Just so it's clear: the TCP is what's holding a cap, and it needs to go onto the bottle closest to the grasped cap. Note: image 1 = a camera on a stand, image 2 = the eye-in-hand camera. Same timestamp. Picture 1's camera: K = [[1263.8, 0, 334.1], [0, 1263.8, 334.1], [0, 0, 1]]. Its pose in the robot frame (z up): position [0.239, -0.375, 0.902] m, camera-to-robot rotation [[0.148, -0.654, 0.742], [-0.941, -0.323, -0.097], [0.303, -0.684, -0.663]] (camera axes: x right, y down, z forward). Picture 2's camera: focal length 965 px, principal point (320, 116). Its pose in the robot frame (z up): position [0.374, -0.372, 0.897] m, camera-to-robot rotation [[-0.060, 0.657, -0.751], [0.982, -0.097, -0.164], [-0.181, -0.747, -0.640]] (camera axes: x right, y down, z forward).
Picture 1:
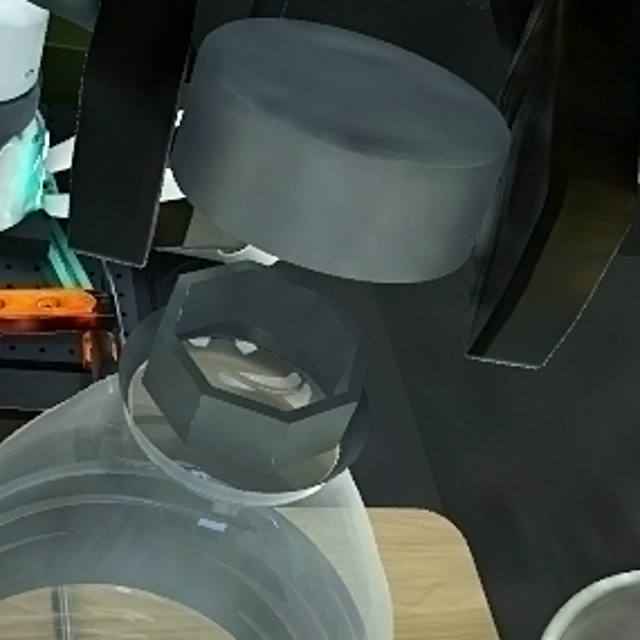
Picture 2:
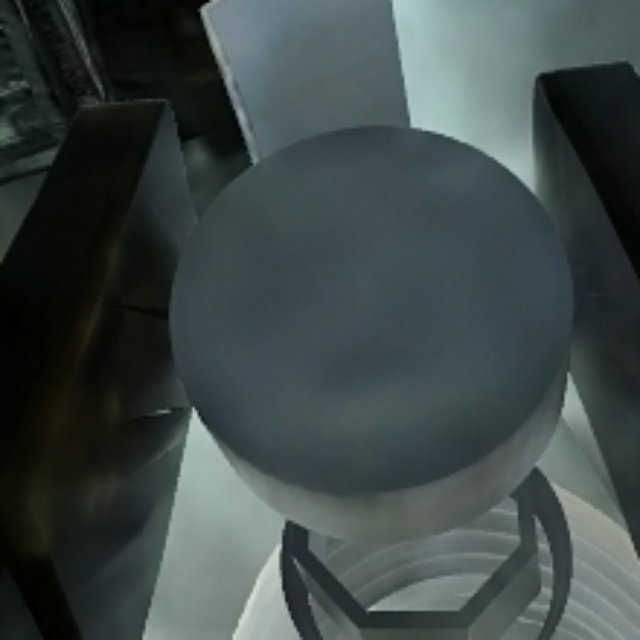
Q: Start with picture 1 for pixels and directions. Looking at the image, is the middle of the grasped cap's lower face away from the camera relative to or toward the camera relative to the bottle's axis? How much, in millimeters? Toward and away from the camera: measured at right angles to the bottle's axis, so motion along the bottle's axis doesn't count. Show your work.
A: Picture 1: bottom at (323, 199), bottle at (268, 336)
Picture 2: bottom at (380, 352), bottle at (411, 503)
Let g be the gap along the axis, d the offset away from picture 1's camera, and s the offset to the right in picture 1
s ≈ 0.1 mm
In picture 1 it looks 13.1 mm out along the axis: 0.73 g + 0.68 d = 13.1
In picture 2 it looks 11.0 mm out along the axis: 0.47 g - 0.85 d + 0.25 s = 11.0
Solving: g = 19.8 mm, d = -2.0 mm
=> Toward, 2.0 mm
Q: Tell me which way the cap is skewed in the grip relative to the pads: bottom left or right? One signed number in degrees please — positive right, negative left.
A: -2
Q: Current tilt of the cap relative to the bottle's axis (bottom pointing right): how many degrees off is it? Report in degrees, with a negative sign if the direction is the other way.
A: 3
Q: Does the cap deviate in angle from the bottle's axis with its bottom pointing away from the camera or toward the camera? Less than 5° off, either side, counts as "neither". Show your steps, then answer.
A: If it were straight, the cap would be seen about 54° from end-on
It's seen about 65° from end-on
Its tail end leans 65 - 54 = 11° away from the camera, so its bottom points toward the camera
=> Toward
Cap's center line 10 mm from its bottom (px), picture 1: (356, 97)
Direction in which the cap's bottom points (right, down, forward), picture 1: [-0.29, 0.81, 0.51]
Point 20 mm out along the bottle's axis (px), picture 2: (379, 372)
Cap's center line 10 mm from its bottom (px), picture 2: (366, 291)
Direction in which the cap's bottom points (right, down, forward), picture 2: [0.15, 0.60, 0.78]
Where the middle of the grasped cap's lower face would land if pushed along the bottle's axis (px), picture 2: (411, 481)
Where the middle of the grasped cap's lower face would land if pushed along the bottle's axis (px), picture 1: (263, 349)
